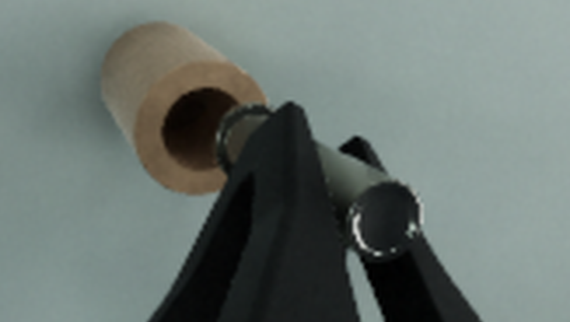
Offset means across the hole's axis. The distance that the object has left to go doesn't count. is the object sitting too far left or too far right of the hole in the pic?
too far right

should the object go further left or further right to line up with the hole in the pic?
further left

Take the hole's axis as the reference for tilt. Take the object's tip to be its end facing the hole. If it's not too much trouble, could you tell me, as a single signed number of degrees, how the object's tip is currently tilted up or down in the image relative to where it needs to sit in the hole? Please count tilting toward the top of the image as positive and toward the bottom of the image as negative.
-7°
